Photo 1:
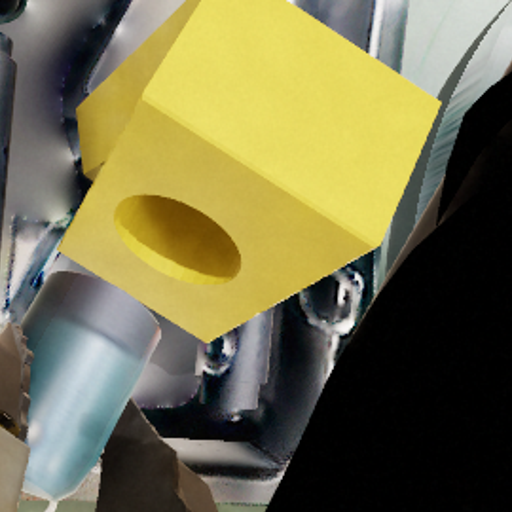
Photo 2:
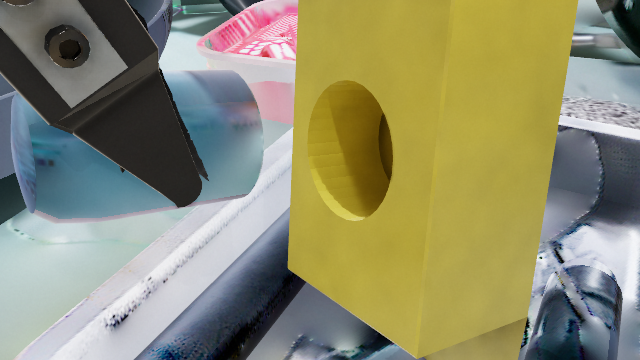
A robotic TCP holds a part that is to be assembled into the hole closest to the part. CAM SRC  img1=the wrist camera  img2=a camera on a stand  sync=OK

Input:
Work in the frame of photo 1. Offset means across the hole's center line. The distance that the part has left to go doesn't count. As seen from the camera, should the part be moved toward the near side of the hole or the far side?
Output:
far
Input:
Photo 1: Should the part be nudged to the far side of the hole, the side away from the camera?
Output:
Yes
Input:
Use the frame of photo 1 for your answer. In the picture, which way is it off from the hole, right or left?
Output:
left
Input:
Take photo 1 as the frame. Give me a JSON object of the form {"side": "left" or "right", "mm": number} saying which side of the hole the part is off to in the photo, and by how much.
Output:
{"side": "left", "mm": 7}
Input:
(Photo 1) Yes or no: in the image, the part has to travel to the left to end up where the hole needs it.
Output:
No
